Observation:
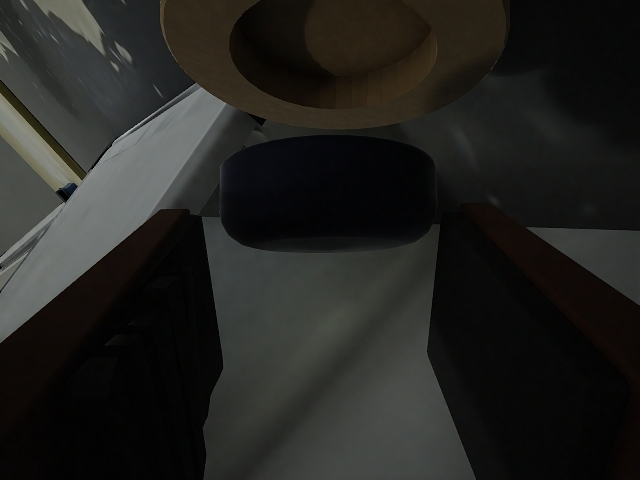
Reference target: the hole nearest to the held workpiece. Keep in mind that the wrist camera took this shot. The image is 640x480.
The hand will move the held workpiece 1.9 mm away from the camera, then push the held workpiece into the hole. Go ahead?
No. Swing the held workpiece's tail end 3° left and 3° toward the camera, pivoting on its leading end. Then make that move, and guide it straight in.
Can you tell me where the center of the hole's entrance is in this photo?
[332, 61]
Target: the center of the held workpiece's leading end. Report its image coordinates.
[327, 170]
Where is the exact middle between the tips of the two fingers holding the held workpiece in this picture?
[326, 289]
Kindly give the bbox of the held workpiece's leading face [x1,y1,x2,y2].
[219, 132, 434, 194]
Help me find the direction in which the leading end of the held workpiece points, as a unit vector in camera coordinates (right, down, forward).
[-0.02, -0.99, 0.12]
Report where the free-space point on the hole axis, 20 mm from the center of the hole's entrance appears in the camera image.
[327, 170]
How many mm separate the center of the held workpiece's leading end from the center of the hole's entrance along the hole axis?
20.6 mm
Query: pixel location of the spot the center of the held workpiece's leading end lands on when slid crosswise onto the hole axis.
[327, 174]
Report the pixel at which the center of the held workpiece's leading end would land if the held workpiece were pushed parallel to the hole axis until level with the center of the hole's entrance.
[331, 54]
